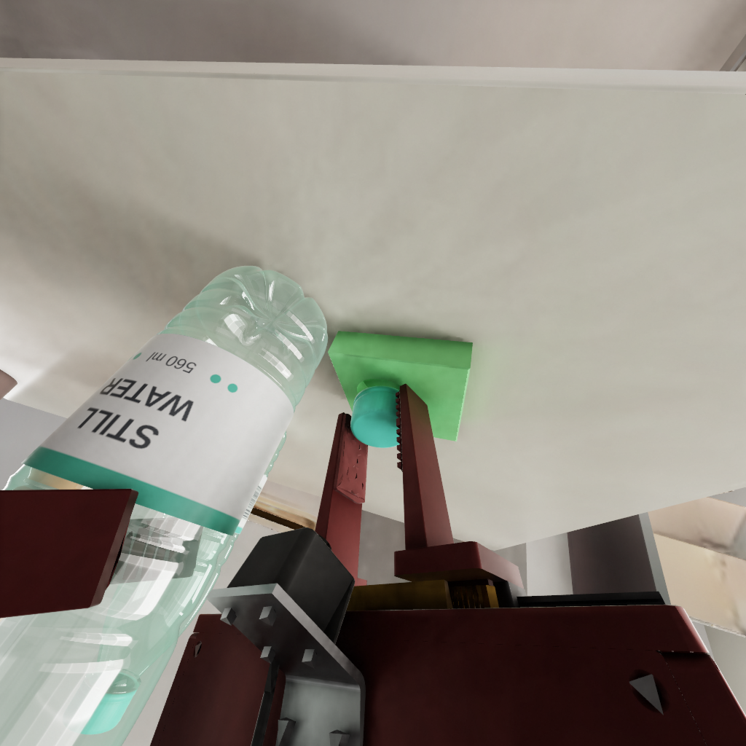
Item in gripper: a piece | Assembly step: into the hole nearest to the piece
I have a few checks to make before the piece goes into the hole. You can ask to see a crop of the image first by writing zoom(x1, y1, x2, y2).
zoom(320, 350, 420, 450)
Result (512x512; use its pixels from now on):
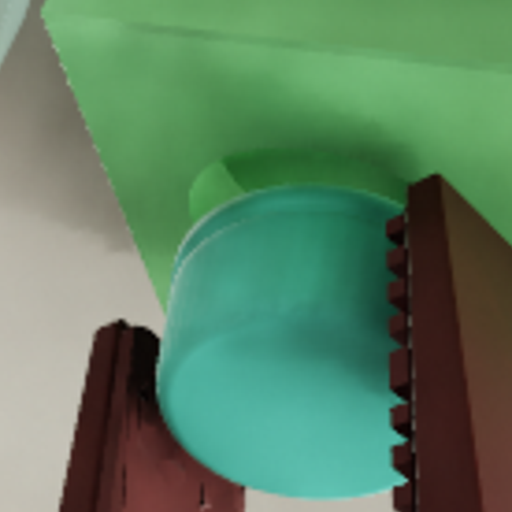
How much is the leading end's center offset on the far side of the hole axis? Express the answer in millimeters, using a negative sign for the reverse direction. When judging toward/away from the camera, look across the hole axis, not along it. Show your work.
Leading end at (319, 292), hole at (331, 240)
Gap along the axis ≈ 6.8 mm
Pushed straight in, it lands at (333, 242)
Its miss has a component of 1.2 px away from the camera
Scale that way ≈ 4.47 px/mm
Offset = 1.2 / 4.47 = 0.3 mm
Answer: +0.3
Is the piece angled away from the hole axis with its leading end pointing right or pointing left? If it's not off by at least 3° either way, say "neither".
left
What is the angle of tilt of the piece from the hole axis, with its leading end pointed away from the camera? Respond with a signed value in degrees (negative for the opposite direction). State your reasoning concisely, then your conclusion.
If it were straight, the piece would be seen about 61° from end-on
It's seen about 47° from end-on
Its tail end leans 61 - 47 = 14° towards the camera, so its leading end points away from the camera
Answer: +14
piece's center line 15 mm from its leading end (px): (308, 397)
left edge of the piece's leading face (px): (174, 263)
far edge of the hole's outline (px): (311, 308)
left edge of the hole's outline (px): (189, 196)
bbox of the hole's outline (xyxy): [188, 148, 479, 320]
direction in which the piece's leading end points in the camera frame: [0.10, -0.64, 0.76]
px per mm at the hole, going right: 8.7
